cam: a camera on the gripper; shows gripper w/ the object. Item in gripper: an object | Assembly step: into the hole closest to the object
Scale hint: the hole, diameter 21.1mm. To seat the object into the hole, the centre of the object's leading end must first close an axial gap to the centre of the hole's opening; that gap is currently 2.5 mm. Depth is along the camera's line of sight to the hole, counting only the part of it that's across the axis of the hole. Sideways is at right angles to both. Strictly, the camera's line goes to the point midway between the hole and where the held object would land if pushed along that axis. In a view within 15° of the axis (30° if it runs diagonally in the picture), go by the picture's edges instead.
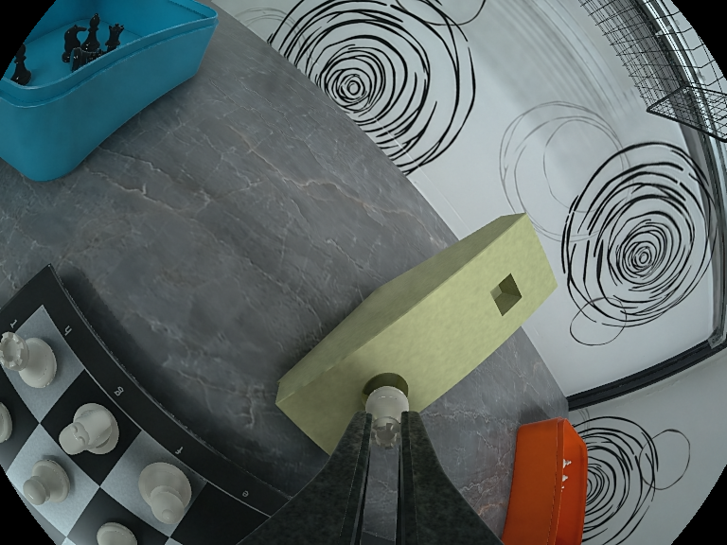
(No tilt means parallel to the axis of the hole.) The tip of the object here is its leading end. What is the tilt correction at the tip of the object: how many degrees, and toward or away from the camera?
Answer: 11° toward the camera
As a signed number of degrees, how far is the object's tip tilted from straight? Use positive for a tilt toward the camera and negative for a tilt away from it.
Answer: -11°
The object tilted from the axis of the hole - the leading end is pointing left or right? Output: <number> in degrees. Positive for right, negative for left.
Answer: +12
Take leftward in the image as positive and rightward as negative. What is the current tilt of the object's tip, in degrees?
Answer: -12°
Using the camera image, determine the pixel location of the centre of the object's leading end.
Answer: [387, 403]
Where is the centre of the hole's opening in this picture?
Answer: [385, 394]
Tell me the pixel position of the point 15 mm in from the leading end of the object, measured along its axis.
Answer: [386, 420]
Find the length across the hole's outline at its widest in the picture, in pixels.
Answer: 48
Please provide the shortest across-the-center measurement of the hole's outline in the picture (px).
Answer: 40
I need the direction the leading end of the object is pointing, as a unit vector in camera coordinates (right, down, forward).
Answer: [0.10, 0.01, 1.00]
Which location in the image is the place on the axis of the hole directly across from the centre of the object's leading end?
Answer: [386, 396]
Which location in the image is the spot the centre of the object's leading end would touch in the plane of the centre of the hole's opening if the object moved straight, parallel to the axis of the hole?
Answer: [385, 401]
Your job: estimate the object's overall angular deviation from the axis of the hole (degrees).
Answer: 16
